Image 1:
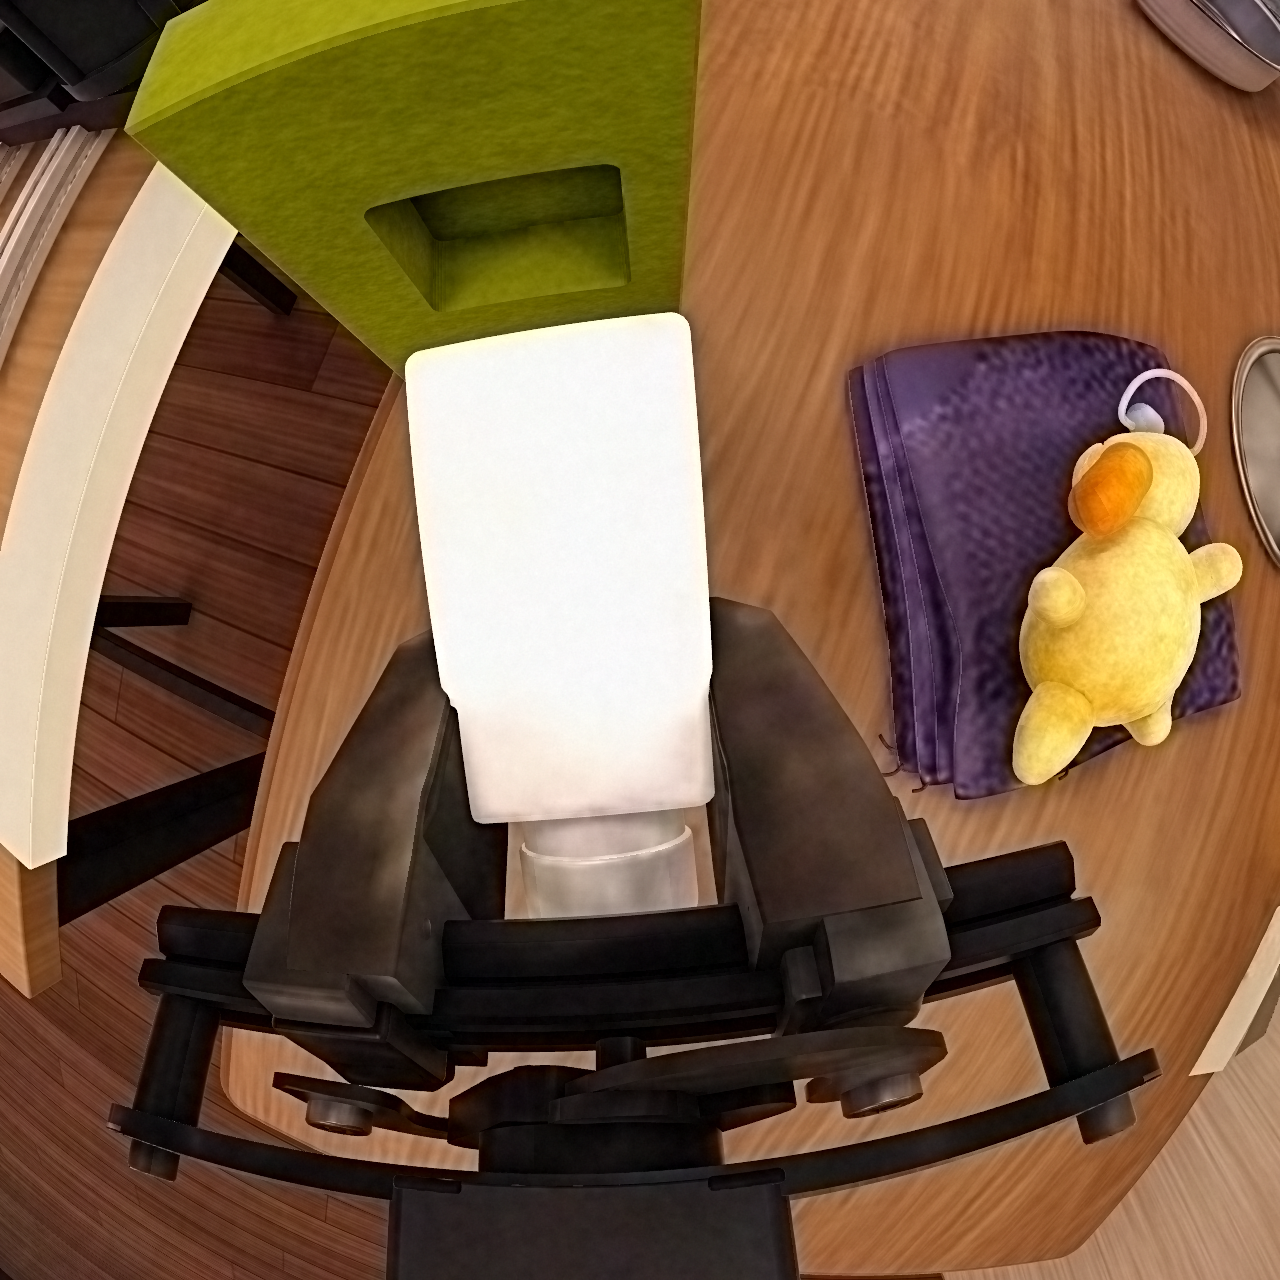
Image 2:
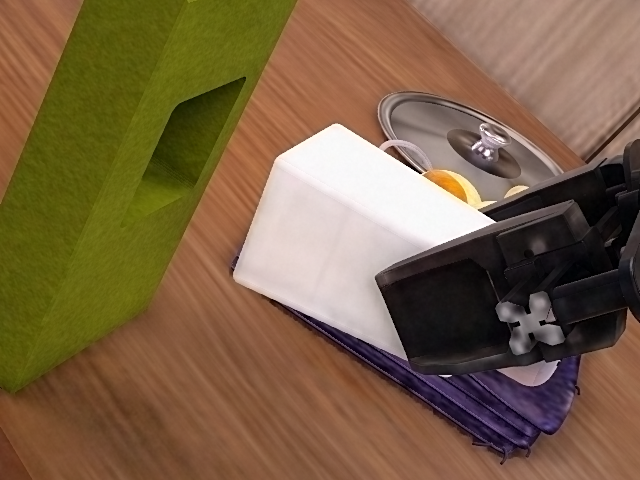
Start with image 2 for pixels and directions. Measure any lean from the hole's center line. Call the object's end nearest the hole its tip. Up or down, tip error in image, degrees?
Down 5.9°

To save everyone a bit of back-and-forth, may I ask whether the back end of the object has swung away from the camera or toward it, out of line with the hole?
Toward

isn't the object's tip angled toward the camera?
no

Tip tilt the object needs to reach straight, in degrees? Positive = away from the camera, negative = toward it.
-2.2°

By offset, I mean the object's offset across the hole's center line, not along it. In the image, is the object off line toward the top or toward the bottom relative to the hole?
Toward the top

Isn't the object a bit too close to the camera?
No

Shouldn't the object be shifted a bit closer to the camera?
Yes

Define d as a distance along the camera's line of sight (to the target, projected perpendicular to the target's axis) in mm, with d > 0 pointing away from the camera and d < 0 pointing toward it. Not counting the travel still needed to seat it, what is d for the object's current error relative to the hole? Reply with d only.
5.1
